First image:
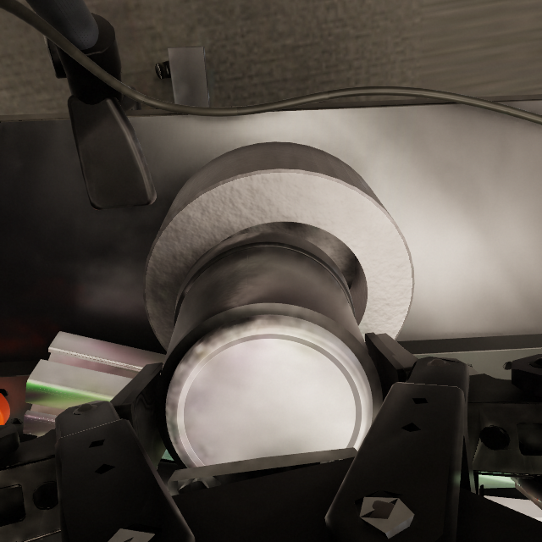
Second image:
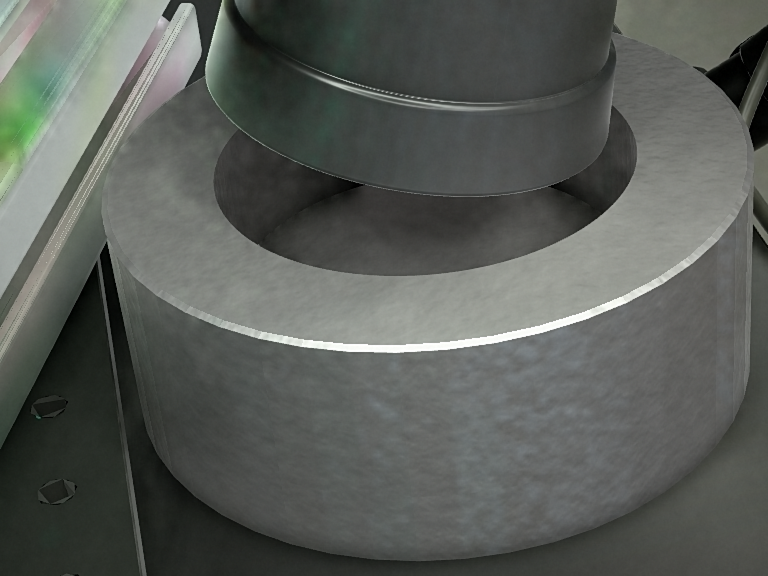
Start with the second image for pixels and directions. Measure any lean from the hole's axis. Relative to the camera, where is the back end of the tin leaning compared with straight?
Away from the camera
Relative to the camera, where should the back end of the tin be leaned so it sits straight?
Toward the camera
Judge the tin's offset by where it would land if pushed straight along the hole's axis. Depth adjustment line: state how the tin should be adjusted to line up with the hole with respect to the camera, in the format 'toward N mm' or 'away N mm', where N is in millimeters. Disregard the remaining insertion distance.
toward 6.8 mm
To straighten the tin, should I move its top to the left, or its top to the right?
Top to the left
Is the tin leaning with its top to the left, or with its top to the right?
Top to the right
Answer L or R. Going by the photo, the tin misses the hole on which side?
L
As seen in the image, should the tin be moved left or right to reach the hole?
Right
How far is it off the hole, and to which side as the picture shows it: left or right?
2.0 mm to the left
